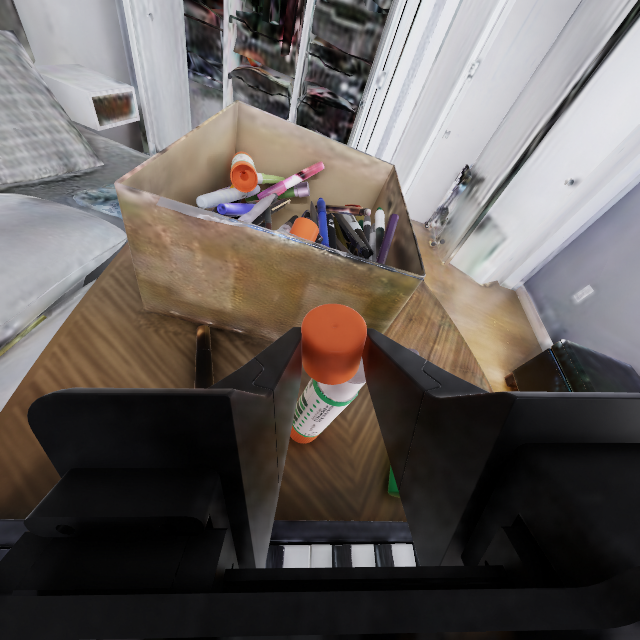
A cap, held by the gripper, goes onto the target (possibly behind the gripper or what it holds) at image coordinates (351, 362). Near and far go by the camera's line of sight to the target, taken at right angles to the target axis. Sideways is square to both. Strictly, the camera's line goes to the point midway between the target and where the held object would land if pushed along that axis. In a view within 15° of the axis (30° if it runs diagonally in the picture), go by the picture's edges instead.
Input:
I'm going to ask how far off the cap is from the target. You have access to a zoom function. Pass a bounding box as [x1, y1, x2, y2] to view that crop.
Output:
[210, 270, 400, 460]
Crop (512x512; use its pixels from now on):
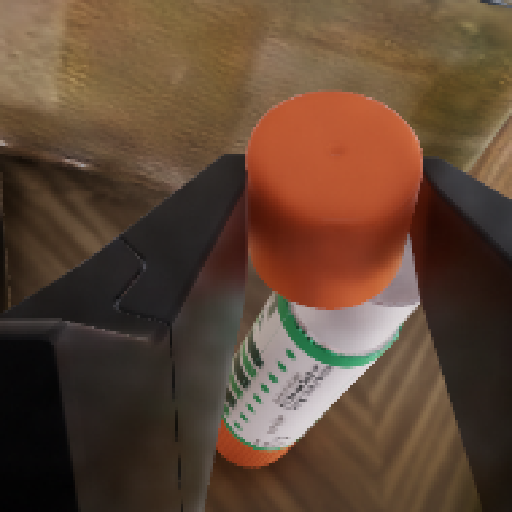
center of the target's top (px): [381, 249]
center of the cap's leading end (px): [325, 239]
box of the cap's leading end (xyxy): [247, 178, 403, 310]
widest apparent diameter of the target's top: 128 px
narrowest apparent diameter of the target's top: 98 px
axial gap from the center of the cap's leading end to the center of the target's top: 7 mm
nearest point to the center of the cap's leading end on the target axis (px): [397, 228]
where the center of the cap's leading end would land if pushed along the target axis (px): [311, 261]
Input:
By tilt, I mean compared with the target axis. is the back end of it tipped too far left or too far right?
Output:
left
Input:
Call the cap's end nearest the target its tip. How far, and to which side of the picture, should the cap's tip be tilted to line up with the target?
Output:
14° to the left
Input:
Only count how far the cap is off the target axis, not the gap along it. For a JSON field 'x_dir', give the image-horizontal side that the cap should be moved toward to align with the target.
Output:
right
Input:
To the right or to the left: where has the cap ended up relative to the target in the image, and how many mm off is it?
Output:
To the left, 9 mm
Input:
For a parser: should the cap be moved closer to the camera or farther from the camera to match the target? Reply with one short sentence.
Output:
It should be moved farther from the camera.
